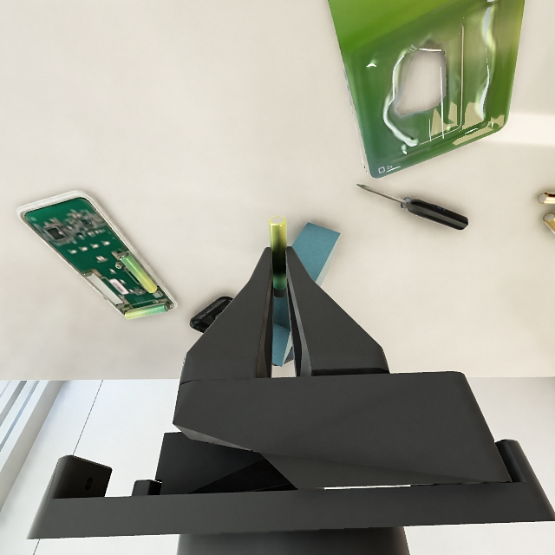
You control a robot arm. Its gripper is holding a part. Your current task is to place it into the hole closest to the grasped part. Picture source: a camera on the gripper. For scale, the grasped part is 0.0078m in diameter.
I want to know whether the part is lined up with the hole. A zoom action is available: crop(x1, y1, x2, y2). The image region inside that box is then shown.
crop(240, 220, 340, 320)
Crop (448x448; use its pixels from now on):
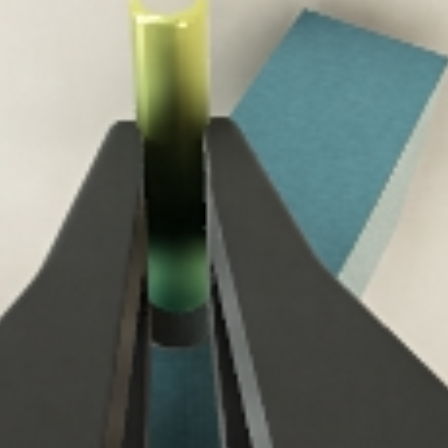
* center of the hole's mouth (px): x=173, y=319
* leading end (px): x=179, y=295
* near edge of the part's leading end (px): x=175, y=319
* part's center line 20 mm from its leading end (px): x=174, y=167
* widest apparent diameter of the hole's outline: 76 px
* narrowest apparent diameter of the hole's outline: 56 px
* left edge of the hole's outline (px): x=136, y=313
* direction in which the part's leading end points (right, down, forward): [0.03, 0.72, 0.70]
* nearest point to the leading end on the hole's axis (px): x=179, y=282
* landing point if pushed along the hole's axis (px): x=173, y=332
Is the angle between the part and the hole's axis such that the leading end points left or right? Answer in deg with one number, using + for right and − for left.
+8
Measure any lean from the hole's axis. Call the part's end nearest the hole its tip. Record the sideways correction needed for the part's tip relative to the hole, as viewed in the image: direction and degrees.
Left, 8°
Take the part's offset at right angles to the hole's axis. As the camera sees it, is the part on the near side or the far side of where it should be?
the near side
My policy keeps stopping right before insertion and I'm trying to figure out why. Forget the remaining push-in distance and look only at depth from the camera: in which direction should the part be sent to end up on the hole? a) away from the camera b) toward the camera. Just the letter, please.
a
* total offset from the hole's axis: 2 mm
